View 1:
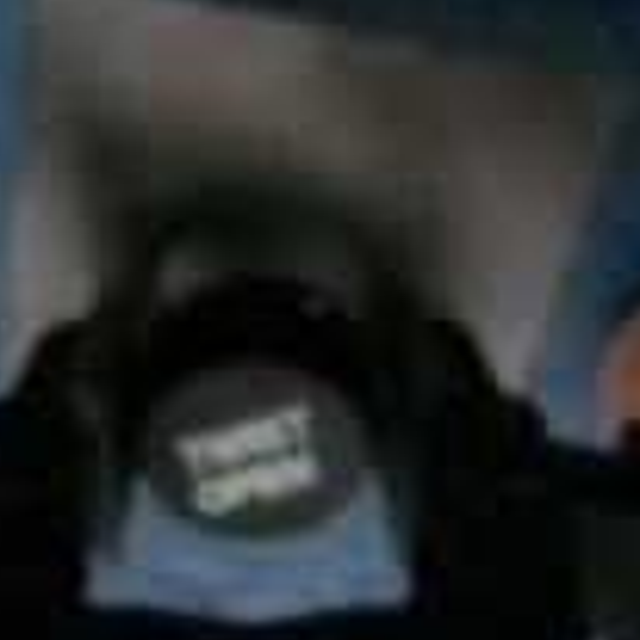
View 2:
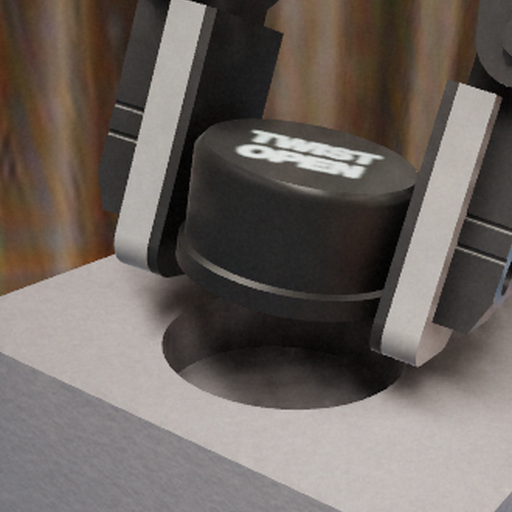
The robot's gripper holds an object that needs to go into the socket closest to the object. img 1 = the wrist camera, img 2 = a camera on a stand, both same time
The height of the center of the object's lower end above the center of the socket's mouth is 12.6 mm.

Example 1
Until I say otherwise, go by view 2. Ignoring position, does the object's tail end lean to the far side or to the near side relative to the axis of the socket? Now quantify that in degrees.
1.0 degrees to the far side
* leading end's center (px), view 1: (257, 371)
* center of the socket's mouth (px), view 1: (262, 315)
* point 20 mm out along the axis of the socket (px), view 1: (251, 407)
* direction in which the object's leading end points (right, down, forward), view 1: [0.01, -0.38, 0.92]
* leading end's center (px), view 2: (295, 267)
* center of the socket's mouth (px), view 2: (288, 344)
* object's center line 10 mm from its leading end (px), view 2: (307, 202)
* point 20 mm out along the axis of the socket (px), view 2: (298, 219)
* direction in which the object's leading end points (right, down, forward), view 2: [-0.24, 0.90, 0.37]
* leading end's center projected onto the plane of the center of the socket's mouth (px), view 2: (289, 345)
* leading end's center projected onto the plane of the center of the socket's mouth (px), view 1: (264, 315)
